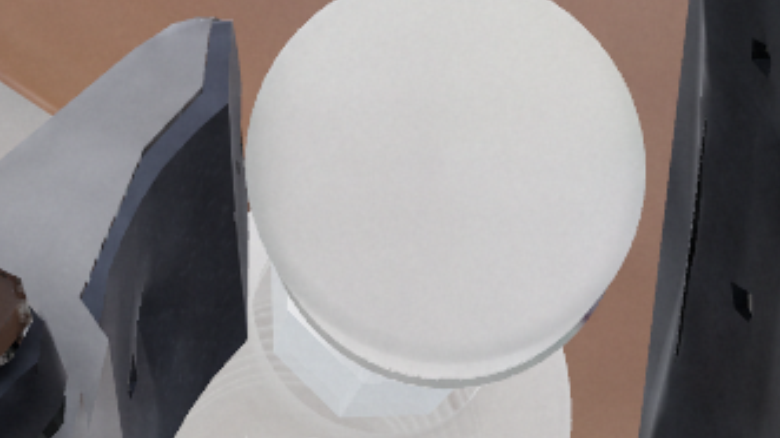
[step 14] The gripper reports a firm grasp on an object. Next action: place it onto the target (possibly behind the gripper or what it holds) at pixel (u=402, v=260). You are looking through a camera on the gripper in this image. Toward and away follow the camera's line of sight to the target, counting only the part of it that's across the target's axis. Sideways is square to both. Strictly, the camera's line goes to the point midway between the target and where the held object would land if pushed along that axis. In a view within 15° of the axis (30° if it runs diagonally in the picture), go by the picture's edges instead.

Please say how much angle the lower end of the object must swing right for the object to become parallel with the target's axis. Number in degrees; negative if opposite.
-6

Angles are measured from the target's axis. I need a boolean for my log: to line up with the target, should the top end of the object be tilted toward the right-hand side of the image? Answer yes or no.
yes

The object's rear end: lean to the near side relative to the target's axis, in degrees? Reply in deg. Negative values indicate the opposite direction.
13

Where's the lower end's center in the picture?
x=441, y=199

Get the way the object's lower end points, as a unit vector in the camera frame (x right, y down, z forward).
[0.09, 0.41, 0.91]

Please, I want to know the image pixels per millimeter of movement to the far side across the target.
9.2

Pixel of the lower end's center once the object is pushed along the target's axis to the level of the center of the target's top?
x=405, y=261
